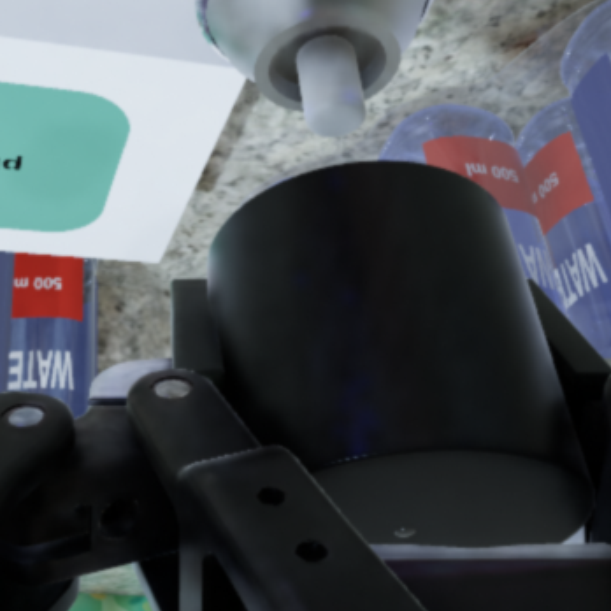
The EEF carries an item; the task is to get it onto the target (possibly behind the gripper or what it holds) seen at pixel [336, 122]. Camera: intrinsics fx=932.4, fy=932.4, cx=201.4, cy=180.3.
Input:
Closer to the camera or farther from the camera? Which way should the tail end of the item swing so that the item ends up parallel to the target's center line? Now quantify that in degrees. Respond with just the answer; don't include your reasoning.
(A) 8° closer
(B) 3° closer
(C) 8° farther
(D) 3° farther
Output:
C
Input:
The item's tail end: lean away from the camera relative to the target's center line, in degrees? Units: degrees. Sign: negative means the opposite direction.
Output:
-8
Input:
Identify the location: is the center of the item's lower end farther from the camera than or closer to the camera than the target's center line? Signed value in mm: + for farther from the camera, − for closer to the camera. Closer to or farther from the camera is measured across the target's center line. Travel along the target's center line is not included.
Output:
-5
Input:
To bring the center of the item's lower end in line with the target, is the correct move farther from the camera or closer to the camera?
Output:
farther
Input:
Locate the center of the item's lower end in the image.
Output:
x=356, y=260
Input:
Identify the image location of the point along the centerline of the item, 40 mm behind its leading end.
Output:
x=396, y=487
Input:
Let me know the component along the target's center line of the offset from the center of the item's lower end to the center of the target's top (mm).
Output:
33 mm
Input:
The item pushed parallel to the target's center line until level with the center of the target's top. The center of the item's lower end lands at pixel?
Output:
x=329, y=107
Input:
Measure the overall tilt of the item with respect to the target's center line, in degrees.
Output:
8°
